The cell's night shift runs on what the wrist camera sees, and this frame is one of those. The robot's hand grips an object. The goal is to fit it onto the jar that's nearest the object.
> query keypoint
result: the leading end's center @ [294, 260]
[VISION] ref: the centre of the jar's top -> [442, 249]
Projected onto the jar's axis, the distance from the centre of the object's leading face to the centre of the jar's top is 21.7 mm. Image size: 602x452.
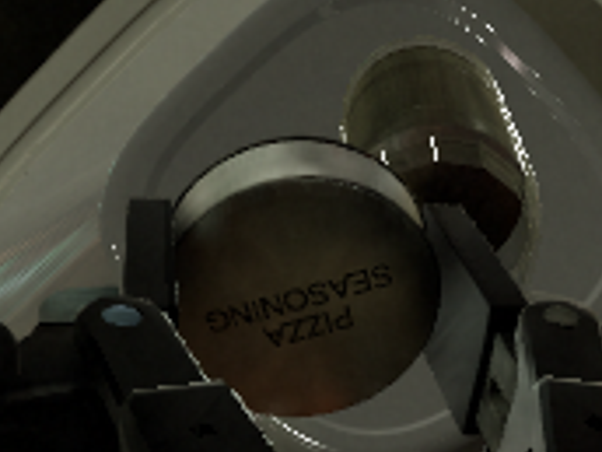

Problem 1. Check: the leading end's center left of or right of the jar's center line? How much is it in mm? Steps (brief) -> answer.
Leading end at [294, 260], jar at [442, 249]
Gap along the axis ≈ 21.7 mm
Pushed straight on, it lands at [303, 208]
Its miss has a component of 139.1 px left
Scale that way ≈ 5.41 px/mm
Offset = 139.1 / 5.41 = 25.7 mm
Answer: Left, 25.7 mm
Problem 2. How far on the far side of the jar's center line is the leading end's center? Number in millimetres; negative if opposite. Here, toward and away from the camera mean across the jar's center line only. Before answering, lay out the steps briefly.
Leading end at [294, 260], jar at [442, 249]
Gap along the axis ≈ 21.7 mm
Pushed straight on, it lands at [303, 208]
Its miss has a component of 41.8 px toward the camera
Scale that way ≈ 4.98 px/mm
Offset = 41.8 / 4.98 = 8.4 mm
Answer: -8.4
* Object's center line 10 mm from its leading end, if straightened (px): [290, 288]
